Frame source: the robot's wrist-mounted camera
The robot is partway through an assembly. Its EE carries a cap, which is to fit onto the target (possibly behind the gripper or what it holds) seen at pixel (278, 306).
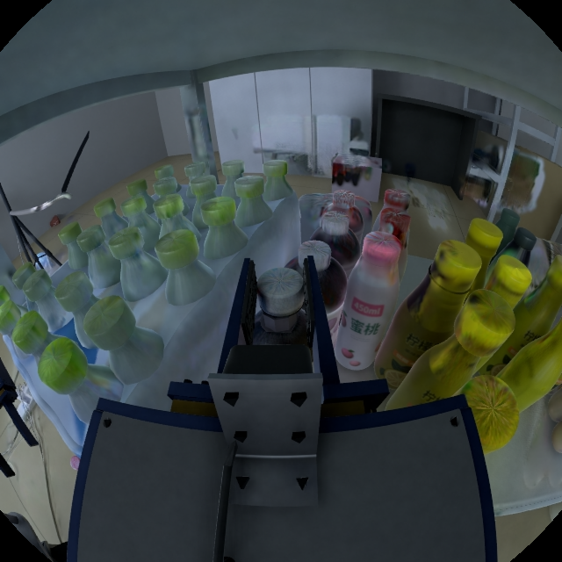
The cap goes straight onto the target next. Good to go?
Not yet. Shift the cap 2.5 mm to the left and 4.9 mm away from the viewer. Then push it straight on.
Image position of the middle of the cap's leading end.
(281, 300)
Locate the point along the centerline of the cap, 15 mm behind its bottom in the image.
(280, 284)
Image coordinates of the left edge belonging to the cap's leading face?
(259, 302)
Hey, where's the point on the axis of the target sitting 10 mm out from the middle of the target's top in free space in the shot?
(277, 297)
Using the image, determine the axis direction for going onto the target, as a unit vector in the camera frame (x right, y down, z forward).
[0.06, 0.74, 0.67]
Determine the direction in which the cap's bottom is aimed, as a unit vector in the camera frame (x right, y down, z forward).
[0.07, 0.74, 0.67]
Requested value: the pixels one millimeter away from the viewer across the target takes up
1.0
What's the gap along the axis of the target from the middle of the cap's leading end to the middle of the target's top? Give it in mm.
11.5 mm
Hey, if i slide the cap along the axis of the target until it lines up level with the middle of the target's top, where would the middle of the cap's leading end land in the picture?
(282, 310)
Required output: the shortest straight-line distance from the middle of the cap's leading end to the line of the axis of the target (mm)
5.5 mm
